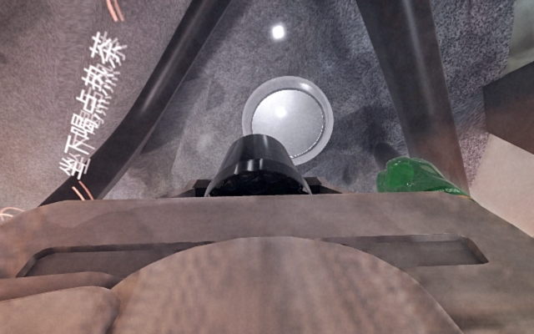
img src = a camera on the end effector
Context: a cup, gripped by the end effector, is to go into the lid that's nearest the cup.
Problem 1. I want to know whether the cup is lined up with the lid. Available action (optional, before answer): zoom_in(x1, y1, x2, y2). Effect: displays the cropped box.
zoom_in(110, 0, 360, 250)
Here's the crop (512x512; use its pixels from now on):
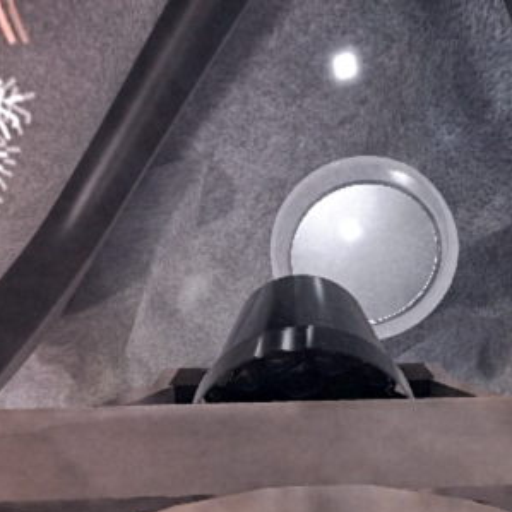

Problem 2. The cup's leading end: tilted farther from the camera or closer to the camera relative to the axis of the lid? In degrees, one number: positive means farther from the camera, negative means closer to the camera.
1
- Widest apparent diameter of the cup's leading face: 131 px
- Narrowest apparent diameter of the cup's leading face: 114 px
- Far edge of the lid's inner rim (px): (370, 332)
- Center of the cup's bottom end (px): (301, 334)
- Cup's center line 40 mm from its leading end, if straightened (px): (301, 395)
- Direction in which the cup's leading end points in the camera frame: [-0.05, -0.49, 0.87]
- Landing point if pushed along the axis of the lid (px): (301, 329)
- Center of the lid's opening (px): (365, 261)

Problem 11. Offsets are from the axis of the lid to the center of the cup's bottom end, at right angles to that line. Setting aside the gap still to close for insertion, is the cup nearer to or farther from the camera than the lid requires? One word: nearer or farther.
farther

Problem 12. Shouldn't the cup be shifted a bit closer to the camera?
Yes
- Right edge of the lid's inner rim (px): (446, 252)
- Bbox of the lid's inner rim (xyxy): [284, 178, 445, 332]
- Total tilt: 1 deg
